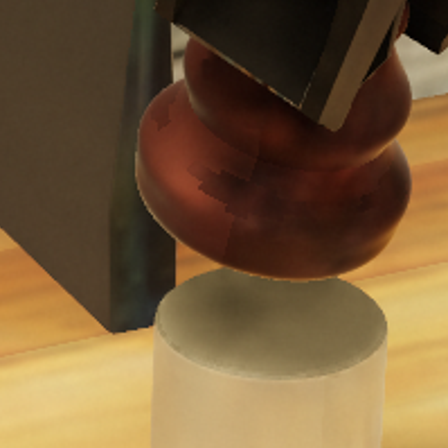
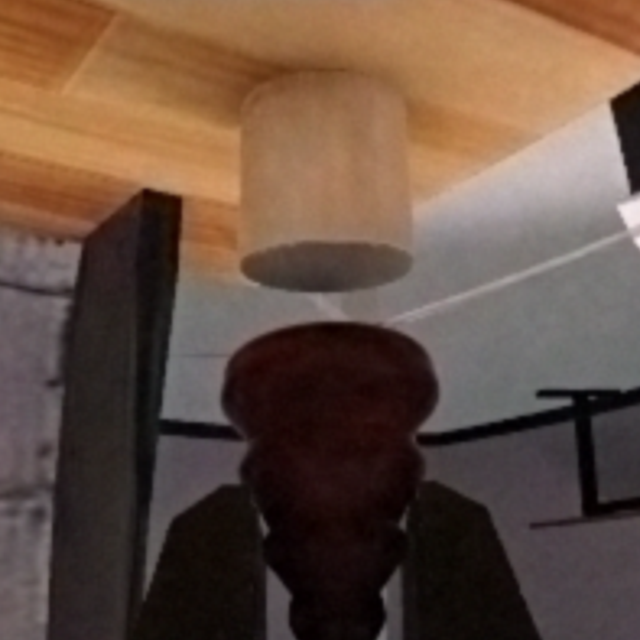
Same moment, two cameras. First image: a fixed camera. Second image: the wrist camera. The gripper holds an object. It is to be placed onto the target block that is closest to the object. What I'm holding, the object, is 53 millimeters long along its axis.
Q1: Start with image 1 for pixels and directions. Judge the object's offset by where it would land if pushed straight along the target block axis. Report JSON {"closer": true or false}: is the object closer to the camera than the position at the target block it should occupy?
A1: {"closer": false}
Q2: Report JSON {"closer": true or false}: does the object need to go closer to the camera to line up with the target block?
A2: {"closer": true}
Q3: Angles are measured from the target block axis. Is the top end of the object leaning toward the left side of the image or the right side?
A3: Right side
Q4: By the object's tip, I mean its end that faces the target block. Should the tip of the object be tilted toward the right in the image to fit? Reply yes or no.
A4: yes
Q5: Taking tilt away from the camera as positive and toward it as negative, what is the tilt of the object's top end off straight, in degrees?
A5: -7°
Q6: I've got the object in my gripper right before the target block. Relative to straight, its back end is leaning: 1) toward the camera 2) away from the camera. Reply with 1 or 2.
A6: 1
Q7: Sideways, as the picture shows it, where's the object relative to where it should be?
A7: Too far left
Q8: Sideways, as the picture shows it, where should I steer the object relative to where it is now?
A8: Further right
